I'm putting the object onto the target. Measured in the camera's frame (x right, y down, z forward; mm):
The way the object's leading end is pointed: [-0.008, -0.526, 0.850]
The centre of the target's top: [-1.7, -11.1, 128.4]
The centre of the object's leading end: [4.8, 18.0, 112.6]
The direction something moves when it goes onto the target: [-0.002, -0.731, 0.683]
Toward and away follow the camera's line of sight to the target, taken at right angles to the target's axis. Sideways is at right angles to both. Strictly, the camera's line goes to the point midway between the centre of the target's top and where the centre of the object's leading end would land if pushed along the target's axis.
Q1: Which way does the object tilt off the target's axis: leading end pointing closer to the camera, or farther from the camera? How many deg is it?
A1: Farther, 15°

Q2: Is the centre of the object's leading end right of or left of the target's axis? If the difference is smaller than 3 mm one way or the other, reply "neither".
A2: Right

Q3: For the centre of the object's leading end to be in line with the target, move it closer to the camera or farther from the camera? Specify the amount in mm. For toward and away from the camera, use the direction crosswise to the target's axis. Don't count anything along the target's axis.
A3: Closer, 8.5 mm
